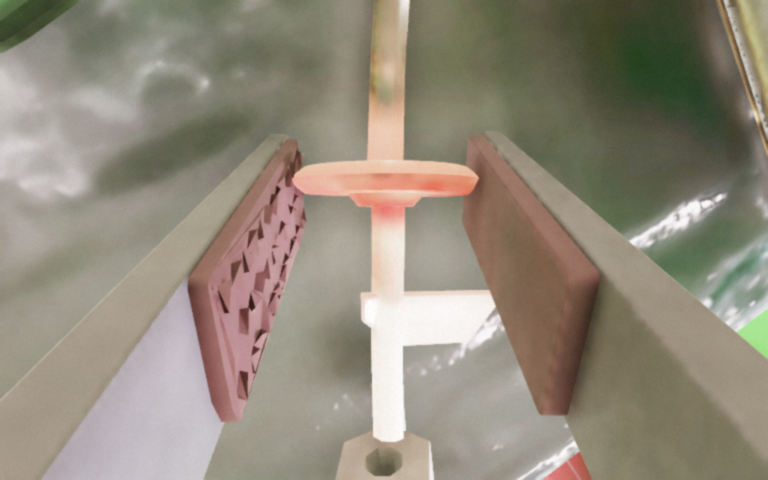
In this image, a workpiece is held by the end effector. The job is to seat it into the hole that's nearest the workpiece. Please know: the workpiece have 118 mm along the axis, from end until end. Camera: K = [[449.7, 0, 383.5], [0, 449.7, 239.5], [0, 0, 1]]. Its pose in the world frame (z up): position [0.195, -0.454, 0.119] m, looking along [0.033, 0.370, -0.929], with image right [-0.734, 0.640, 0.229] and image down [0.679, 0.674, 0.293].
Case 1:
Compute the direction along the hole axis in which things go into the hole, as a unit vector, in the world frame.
[0.57, 0.82, 0.00]
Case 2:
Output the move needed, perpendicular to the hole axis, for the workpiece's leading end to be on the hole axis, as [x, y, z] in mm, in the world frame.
[1.4, -1.0, -0.3]
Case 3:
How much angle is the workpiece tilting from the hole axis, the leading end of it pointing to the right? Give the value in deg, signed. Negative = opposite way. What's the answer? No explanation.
-8
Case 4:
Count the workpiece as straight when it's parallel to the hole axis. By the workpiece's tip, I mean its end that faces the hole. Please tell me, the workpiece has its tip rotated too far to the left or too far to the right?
Too far to the left.
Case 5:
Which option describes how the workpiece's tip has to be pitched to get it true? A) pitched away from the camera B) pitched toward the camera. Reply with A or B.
A
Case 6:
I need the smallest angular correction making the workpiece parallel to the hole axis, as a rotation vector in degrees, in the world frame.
[-11, 8, 10]
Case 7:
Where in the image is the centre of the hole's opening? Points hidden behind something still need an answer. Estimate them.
(383, 461)
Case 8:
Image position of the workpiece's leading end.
(388, 435)
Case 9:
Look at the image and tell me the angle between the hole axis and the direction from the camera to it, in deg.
45°
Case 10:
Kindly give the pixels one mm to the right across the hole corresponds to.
4.6
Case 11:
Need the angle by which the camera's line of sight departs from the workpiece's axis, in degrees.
63°
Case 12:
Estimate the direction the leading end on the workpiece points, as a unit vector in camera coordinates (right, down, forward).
[-0.01, 1.00, 0.06]
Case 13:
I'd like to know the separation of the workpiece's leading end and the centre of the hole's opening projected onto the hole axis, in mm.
7 mm
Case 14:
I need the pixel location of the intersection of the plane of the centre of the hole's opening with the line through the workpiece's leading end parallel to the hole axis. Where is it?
(391, 460)
